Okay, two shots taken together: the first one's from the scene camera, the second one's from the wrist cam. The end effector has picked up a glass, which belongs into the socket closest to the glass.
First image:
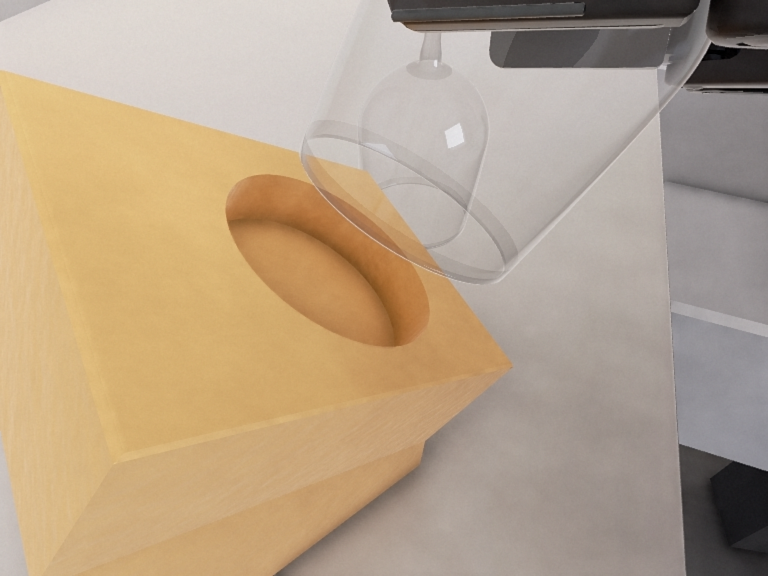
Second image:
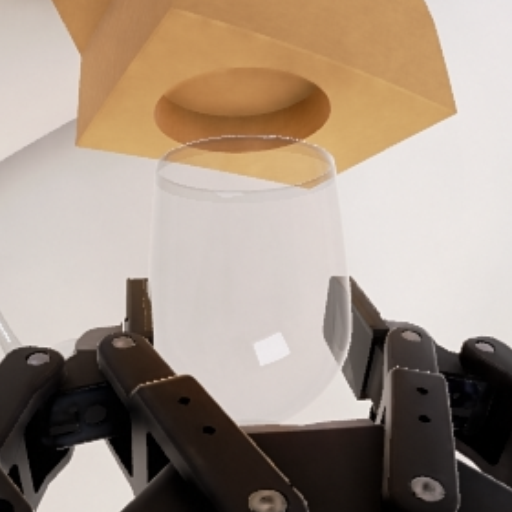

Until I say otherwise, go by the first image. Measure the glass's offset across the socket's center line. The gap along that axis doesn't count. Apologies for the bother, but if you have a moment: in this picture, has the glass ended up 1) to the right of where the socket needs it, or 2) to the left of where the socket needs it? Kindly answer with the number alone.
1
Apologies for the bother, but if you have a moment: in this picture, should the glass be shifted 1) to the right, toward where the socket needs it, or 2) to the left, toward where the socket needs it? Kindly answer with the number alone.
2
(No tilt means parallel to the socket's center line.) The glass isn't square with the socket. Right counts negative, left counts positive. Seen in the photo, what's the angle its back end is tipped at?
5.5°
